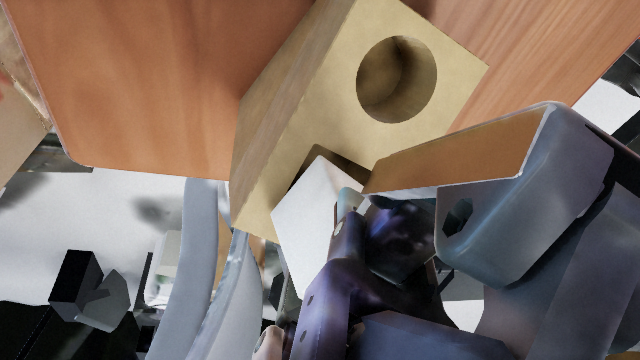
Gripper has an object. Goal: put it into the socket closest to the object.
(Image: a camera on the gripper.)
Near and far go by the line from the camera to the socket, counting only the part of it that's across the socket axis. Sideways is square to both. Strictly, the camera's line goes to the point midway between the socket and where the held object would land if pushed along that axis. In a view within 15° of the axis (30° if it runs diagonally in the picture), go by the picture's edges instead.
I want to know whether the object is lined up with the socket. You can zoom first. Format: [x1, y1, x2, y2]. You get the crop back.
[190, 80, 400, 290]
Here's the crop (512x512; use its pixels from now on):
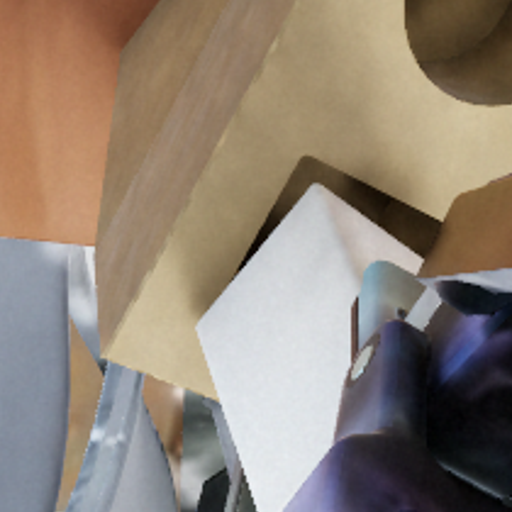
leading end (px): (326, 304)
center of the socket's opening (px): (338, 278)
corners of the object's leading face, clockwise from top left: (314, 178), (457, 283), (337, 415), (191, 325)
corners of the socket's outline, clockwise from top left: (303, 152), (468, 234), (369, 390), (205, 324)
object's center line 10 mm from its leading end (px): (337, 330)
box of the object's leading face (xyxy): [191, 178, 457, 415]
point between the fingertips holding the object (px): (360, 391)
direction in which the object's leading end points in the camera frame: [-0.18, -0.42, 0.89]
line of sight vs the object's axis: 30°
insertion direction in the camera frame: [-0.23, -0.39, 0.89]
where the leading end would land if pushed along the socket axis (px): (322, 296)
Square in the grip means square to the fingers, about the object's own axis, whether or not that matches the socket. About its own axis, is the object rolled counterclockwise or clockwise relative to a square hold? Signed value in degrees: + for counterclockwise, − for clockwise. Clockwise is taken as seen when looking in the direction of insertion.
-8
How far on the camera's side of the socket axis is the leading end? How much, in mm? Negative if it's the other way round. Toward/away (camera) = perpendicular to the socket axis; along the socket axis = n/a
-1.6
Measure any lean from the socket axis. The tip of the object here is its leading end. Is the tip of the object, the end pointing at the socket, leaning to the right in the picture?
Yes
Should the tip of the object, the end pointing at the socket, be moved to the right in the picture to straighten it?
No
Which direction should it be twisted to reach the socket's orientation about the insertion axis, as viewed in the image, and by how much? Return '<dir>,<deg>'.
counterclockwise,9
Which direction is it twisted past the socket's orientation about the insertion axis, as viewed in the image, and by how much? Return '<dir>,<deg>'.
clockwise,9
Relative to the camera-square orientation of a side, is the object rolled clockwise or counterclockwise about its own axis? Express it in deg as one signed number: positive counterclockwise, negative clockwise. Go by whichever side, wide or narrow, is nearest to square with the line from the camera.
+31
